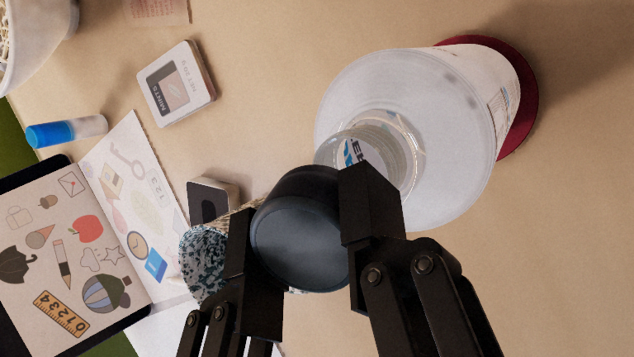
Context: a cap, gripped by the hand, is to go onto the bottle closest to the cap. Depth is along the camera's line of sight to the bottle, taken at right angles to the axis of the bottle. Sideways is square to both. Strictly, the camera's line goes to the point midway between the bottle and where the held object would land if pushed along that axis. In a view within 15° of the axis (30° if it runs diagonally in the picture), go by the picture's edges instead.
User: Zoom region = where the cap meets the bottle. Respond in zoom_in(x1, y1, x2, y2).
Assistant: zoom_in(210, 80, 460, 330)
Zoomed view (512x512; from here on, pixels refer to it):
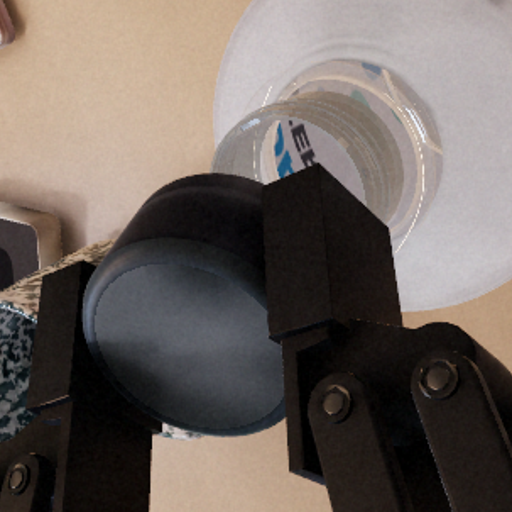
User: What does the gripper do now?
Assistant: Swing the cap's tail end 15.2° up in the image, pivoting on its leading end. Shift the cap 3 mm up in the image and 11 mm toward the camera. Then push it straight on.
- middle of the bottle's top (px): (284, 199)
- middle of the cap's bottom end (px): (232, 269)
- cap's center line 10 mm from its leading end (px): (209, 312)
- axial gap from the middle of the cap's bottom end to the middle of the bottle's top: 5 mm
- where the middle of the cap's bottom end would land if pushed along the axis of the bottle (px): (248, 256)
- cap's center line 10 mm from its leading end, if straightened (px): (195, 297)
